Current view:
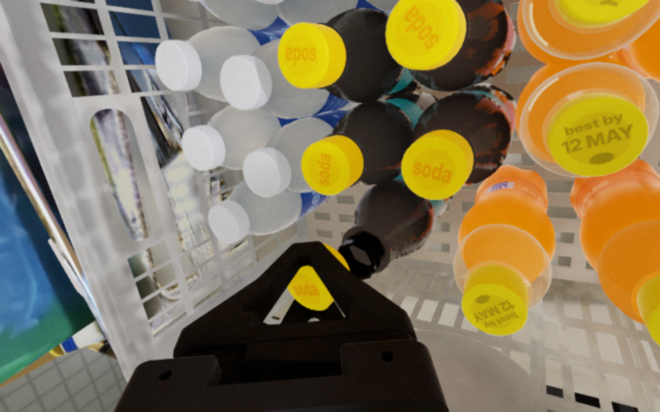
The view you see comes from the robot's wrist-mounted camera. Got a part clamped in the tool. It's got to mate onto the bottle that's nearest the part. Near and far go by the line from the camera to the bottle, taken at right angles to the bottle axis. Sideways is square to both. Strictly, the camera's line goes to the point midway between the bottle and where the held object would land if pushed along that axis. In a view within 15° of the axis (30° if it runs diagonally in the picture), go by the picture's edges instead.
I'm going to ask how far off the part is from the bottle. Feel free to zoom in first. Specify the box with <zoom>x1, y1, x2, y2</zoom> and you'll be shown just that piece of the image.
<zoom>270, 200, 410, 340</zoom>
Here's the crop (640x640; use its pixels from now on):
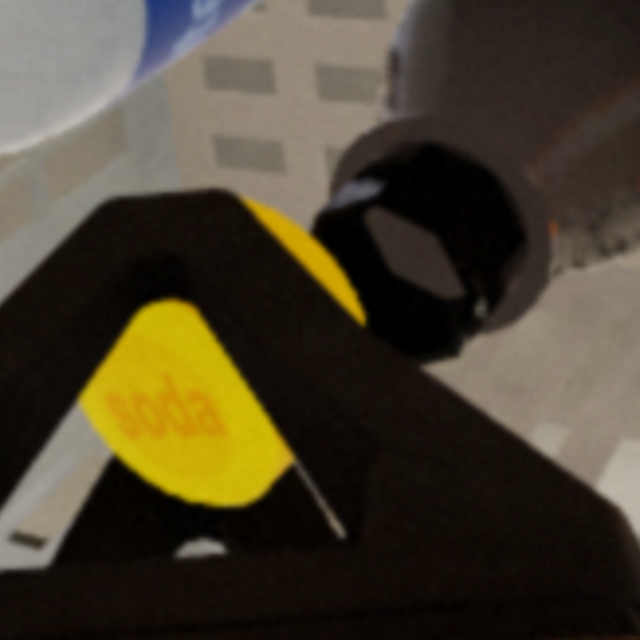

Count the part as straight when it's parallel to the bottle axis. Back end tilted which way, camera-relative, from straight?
Away from the camera.

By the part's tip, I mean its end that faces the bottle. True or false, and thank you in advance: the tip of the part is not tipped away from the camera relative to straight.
True

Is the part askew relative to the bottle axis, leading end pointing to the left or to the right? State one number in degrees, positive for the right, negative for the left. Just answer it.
0

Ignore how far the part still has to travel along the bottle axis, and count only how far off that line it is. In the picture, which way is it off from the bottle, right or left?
left
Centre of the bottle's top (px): (387, 285)
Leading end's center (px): (262, 301)
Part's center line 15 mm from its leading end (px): (181, 382)
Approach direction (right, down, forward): [0.47, -0.34, 0.81]
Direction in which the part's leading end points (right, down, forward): [0.55, -0.44, 0.71]
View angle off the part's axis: 52 degrees
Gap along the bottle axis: 14 mm
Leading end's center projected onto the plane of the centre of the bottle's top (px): (319, 244)
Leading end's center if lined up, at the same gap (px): (333, 345)
